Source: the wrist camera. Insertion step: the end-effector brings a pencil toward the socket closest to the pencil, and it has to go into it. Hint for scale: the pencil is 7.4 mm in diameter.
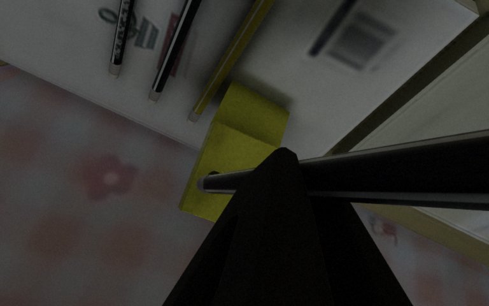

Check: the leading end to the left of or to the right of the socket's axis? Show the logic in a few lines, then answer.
Leading end at (203, 184), socket at (216, 183)
Gap along the axis ≈ 12.3 mm
Pushed straight in, it lands at (199, 183)
Its miss has a component of 17.8 px left
Scale that way ≈ 2.1 px/mm
Offset = 17.8 / 2.1 = 8.5 mm
So: left
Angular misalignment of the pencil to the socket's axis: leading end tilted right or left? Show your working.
Leading end at (203, 184)
50 mm back along its center line: (239, 182)
If it were straight, that would be at (230, 190)
The difference has a component of 9.3 px right
At about 3.39 px/mm, that's 9.3 / 3.39 = 2.7 mm
Its rear end leans asin(2.7 / 50) = 3° that way, so its leading end points left
So: left
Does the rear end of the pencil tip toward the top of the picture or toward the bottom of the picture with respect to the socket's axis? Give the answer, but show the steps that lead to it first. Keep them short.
Leading end at (203, 184)
50 mm back along its center line: (239, 182)
If it were straight, that would be at (230, 190)
The difference has a component of 7.8 px toward the top of the picture
At about 3.52 px/mm, that's 7.8 / 3.52 = 2.2 mm
Its rear end leans asin(2.2 / 50) = 3° that way, so its leading end points toward the bottom of the picture
So: up
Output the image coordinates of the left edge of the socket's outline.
(204, 183)
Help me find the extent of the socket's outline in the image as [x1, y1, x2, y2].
[204, 170, 229, 195]
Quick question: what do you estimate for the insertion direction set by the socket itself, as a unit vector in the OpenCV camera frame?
[-0.28, 0.06, 0.96]
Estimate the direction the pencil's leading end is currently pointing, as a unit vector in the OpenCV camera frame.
[-0.33, 0.10, 0.94]
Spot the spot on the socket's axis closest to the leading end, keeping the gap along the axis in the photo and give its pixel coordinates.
(222, 183)
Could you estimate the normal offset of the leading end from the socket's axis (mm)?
8.5
